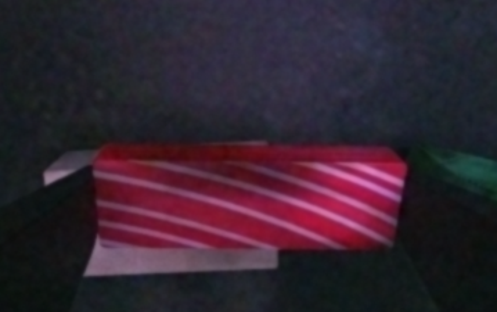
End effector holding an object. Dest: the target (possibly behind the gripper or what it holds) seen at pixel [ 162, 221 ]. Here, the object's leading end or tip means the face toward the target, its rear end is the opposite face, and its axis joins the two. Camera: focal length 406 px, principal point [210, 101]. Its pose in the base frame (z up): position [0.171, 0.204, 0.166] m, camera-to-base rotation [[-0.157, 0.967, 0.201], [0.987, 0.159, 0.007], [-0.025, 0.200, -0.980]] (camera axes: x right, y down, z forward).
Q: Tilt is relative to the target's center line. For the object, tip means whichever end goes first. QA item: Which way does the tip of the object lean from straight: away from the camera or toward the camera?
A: The tip leans 6° toward the camera.
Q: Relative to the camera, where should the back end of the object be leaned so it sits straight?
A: Toward the camera
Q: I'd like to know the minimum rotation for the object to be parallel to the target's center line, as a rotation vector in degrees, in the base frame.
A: [3, -6, 0]
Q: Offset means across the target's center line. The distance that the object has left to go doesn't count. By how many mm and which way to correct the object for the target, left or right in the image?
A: 22.7 mm left
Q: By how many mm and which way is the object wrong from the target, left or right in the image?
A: 22.7 mm right
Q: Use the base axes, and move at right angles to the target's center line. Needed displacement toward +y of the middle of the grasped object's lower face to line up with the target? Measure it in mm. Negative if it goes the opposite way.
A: -21.6
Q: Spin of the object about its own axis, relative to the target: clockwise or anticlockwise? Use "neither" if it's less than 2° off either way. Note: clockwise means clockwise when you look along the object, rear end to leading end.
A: clockwise
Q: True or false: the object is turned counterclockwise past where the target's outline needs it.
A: False
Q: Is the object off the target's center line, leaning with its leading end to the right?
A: no
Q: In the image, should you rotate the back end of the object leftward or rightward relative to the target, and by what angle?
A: Leftward, 2°
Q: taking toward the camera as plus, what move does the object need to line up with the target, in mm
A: -19.5 mm
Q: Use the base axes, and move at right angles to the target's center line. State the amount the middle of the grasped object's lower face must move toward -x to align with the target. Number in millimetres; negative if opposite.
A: -20.7
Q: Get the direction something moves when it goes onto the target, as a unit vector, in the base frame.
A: [0.00, 0.00, -1.00]
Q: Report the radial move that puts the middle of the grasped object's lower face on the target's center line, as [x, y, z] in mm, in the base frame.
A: [20.7, -21.6, 0.0]
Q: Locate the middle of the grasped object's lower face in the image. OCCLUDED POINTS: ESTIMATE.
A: [245, 186]
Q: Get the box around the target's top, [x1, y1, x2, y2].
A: [40, 158, 279, 279]
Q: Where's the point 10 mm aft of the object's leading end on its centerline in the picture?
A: [248, 207]
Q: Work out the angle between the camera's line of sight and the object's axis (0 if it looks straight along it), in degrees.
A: 30
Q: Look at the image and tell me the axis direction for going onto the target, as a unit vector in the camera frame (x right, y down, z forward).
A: [0.03, -0.20, 0.98]
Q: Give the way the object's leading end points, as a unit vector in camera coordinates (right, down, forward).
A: [-0.01, -0.31, 0.95]
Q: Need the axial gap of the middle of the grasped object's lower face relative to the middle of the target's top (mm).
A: 12.1
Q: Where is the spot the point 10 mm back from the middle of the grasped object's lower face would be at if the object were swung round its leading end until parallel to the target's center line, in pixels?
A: [247, 202]
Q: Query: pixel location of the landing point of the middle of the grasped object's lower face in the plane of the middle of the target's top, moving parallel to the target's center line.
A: [242, 170]
